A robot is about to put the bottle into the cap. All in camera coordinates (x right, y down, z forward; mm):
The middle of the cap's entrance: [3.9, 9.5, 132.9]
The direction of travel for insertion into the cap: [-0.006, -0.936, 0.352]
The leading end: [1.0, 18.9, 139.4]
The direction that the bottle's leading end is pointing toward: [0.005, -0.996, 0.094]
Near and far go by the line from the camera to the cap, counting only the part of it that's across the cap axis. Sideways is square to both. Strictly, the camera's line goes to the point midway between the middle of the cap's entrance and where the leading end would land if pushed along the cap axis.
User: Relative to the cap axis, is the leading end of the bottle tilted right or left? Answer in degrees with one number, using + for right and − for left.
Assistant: 1

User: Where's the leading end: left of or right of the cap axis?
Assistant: left

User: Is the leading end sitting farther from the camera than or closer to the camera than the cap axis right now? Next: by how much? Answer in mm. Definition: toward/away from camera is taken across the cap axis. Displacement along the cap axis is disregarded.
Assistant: farther, 9.3 mm

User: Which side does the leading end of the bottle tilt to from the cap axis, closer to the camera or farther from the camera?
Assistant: closer
